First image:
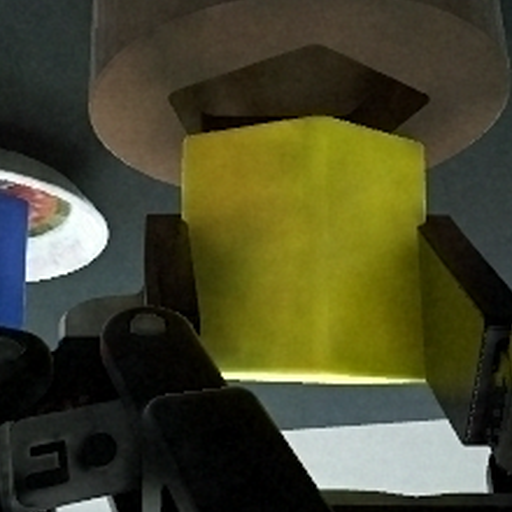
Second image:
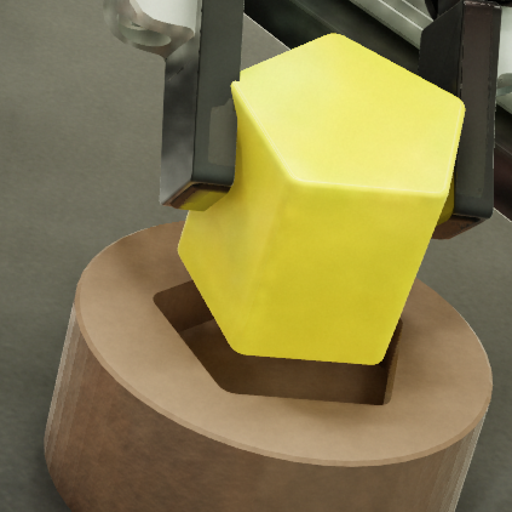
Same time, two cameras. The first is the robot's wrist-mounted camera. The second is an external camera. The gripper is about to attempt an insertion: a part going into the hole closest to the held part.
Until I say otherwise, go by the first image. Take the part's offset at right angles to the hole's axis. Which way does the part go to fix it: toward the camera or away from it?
Away from the camera, 2.4 mm.
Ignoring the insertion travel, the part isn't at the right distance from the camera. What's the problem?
It's too close to the camera.
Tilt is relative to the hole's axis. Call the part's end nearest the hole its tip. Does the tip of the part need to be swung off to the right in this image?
No.
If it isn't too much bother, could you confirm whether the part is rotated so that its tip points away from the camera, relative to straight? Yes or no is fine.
No
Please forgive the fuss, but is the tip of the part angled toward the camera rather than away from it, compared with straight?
Yes
